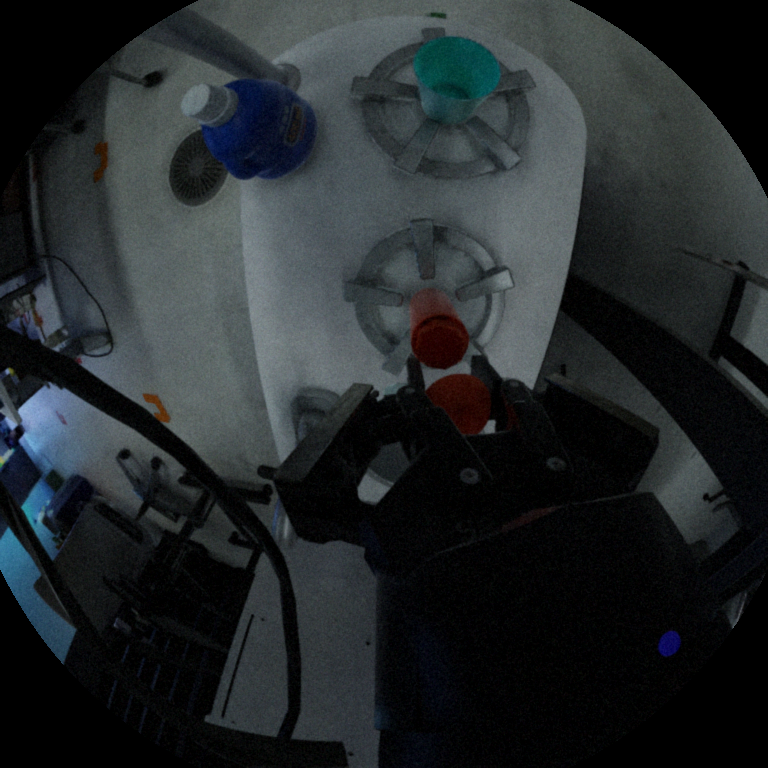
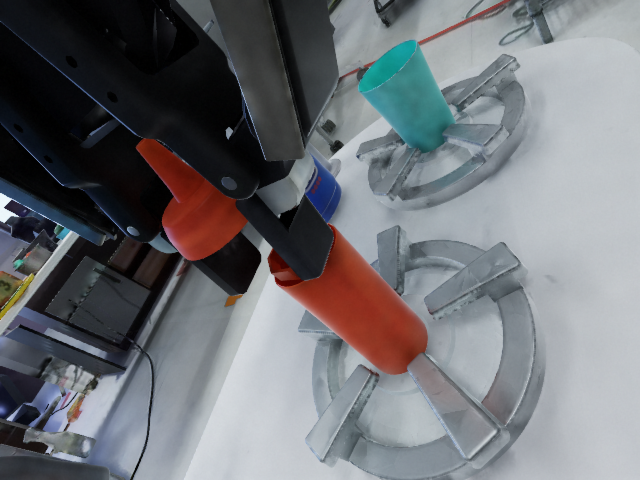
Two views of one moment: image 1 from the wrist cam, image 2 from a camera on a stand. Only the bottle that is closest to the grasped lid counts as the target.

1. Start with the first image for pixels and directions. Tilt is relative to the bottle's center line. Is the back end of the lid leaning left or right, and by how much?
Right, 6°

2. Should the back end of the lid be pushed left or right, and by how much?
Left, 6°

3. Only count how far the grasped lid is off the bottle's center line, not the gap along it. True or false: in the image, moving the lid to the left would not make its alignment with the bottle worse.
True

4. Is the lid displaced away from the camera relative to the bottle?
Yes

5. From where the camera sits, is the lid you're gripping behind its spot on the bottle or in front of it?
Behind

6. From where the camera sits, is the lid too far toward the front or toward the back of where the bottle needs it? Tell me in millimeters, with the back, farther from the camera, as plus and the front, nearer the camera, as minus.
+15 mm
